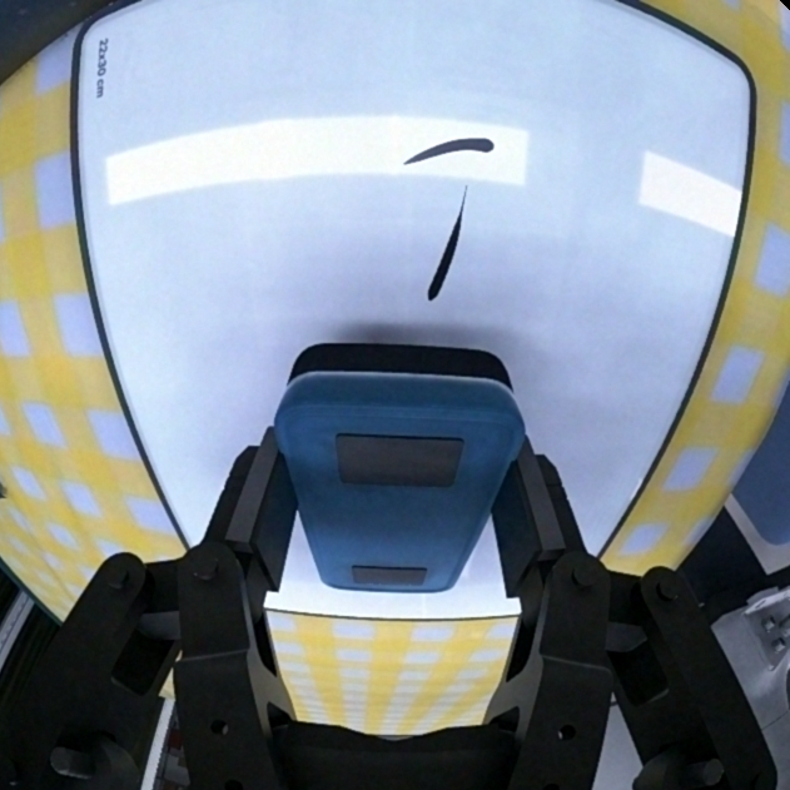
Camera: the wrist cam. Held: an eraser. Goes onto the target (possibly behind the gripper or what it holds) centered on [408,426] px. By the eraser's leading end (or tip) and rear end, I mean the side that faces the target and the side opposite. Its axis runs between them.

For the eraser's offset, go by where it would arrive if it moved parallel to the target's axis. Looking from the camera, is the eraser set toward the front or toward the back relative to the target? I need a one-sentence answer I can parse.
It is set toward the back.

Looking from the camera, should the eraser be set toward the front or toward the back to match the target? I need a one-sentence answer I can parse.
It should be set toward the front.

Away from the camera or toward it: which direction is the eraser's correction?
Toward the camera.

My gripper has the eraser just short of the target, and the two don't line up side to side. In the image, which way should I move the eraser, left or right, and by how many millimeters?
Right, 5.2 mm

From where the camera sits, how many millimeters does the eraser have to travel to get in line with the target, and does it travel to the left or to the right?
5.2 mm, to the right

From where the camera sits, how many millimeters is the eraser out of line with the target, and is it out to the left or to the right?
5.2 mm, to the left

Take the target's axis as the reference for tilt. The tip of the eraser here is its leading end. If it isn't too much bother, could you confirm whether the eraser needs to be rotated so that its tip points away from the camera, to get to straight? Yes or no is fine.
Yes
